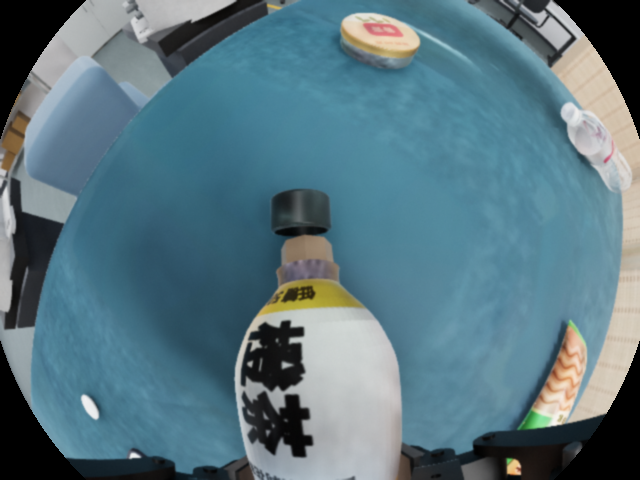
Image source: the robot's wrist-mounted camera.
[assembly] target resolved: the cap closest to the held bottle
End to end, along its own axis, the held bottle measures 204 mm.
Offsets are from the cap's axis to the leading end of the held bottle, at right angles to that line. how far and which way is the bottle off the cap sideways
2 mm right
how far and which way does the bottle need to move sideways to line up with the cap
2 mm left
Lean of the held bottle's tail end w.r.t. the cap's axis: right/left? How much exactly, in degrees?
right, 1°
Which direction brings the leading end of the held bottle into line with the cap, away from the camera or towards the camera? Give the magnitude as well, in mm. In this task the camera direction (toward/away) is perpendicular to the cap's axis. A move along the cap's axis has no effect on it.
Unclear from this view: somewhere between 6 mm towards and 5 mm away. A closer look or another angle would help.
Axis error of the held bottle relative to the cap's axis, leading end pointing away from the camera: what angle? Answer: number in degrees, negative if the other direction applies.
+20
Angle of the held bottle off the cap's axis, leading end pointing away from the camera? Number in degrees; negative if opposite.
+20
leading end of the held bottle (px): (306, 246)
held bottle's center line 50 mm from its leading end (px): (314, 352)
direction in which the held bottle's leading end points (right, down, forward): [-0.09, -0.88, 0.46]
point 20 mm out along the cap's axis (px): (303, 273)
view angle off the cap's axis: 79°
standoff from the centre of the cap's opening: 7 mm
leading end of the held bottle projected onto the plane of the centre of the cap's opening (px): (305, 232)
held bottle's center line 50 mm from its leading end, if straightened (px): (312, 347)
